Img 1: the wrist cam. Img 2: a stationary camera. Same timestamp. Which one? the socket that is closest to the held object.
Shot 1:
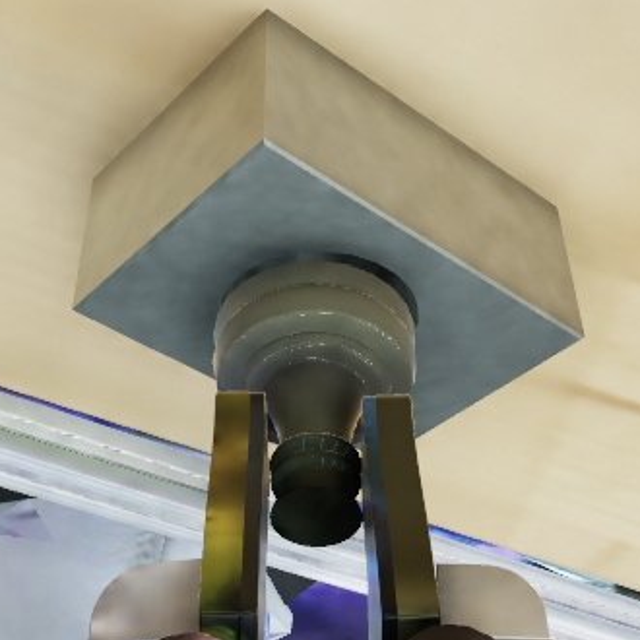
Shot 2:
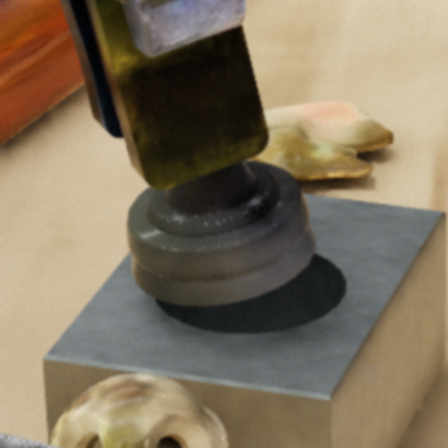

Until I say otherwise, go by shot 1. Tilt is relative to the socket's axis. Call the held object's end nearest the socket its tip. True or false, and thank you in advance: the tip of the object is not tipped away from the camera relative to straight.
False
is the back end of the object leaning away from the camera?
no
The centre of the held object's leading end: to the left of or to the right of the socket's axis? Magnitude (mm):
Left, 0.6 mm
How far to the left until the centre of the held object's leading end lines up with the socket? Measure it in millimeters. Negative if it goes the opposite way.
-0.6
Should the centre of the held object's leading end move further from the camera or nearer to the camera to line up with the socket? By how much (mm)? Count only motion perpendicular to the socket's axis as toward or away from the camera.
Further, 4.6 mm
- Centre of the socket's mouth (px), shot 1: [317, 319]
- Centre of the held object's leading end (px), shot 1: [314, 338]
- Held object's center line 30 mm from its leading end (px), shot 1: [316, 491]
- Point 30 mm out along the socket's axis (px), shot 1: [320, 481]
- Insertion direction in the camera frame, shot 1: [0.01, -0.73, 0.69]
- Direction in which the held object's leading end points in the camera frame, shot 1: [0.01, -0.61, 0.79]
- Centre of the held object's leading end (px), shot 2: [224, 255]
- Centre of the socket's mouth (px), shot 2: [250, 287]
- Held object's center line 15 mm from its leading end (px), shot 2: [208, 178]
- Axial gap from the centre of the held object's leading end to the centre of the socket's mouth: 7.4 mm
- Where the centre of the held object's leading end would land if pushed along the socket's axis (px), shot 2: [225, 294]
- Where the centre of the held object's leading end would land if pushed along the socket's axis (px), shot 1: [313, 301]
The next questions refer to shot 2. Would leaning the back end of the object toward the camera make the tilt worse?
Yes
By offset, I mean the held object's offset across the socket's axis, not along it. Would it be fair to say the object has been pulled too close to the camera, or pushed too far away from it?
pulled
